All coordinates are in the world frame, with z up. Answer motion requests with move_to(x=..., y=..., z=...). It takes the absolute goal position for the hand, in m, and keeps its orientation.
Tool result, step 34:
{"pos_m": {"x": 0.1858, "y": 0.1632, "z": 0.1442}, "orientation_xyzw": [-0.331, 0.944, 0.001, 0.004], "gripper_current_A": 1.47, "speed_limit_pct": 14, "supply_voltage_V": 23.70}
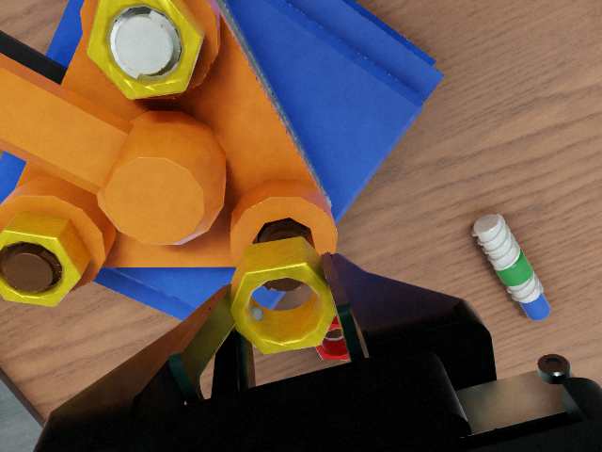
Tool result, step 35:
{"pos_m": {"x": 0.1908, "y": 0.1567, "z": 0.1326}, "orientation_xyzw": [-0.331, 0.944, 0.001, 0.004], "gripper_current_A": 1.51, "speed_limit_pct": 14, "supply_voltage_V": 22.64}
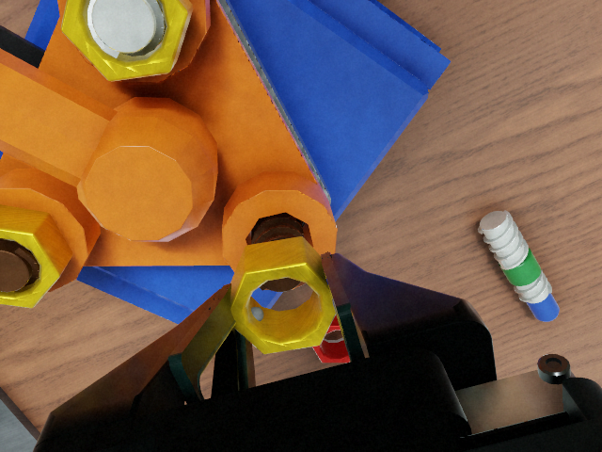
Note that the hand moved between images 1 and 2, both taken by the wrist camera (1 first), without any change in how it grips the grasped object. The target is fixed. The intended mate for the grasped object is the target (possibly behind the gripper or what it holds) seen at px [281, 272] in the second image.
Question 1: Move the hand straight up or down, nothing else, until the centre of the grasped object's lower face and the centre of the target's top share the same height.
move_to(x=0.1908, y=0.1567, z=0.1197)

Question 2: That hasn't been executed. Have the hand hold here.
move_to(x=0.1908, y=0.1567, z=0.1326)
